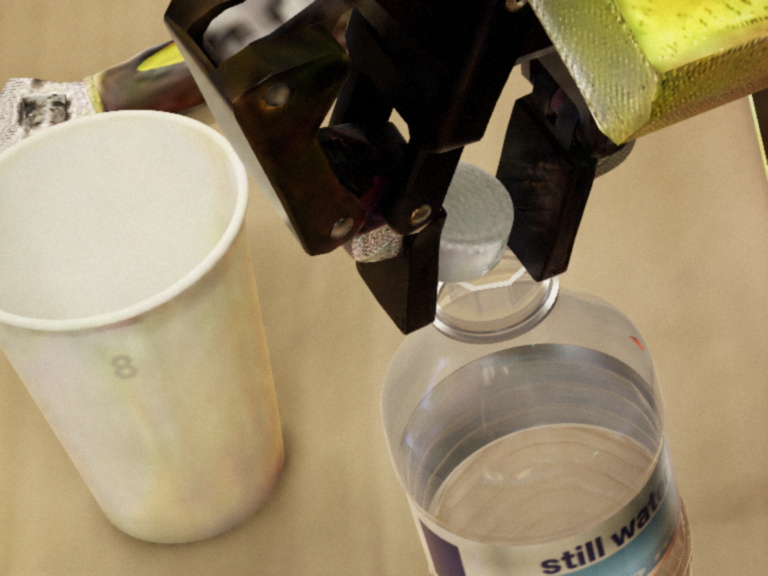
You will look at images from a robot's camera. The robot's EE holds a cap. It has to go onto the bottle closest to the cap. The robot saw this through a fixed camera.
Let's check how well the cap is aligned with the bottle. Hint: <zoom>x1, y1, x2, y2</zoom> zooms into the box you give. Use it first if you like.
<zoom>330, 150, 580, 400</zoom>
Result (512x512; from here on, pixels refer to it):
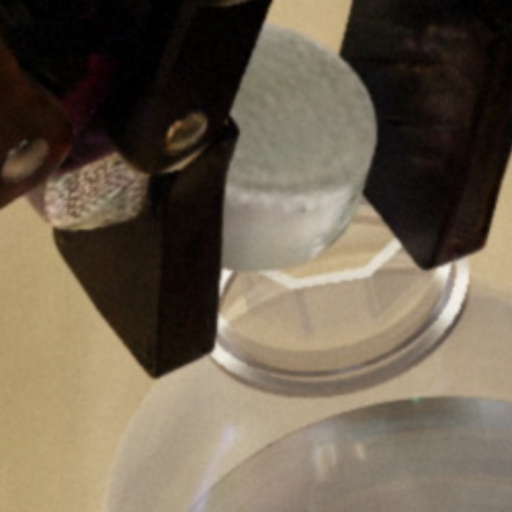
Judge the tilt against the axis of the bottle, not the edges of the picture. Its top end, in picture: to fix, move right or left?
left
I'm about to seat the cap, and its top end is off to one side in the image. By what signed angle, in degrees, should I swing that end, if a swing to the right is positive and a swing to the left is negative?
-16°
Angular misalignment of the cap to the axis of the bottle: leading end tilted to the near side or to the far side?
Far side
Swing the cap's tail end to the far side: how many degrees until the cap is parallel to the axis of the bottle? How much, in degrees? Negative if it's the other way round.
+9
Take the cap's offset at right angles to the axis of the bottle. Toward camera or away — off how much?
3.1 mm toward the camera.
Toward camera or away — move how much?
3.1 mm away from the camera.
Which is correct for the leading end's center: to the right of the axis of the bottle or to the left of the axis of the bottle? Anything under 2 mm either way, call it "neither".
Left
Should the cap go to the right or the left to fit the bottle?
It should go to the right.
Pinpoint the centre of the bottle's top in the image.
(324, 216)
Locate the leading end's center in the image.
(235, 174)
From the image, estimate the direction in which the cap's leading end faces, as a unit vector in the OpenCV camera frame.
[-0.09, 0.62, 0.78]
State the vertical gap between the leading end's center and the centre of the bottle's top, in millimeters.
11.9
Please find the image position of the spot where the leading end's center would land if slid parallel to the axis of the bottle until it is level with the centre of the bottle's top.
(256, 255)
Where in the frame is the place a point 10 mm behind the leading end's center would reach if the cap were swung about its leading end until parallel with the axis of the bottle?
(217, 104)
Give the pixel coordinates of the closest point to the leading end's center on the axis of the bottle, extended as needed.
(304, 135)
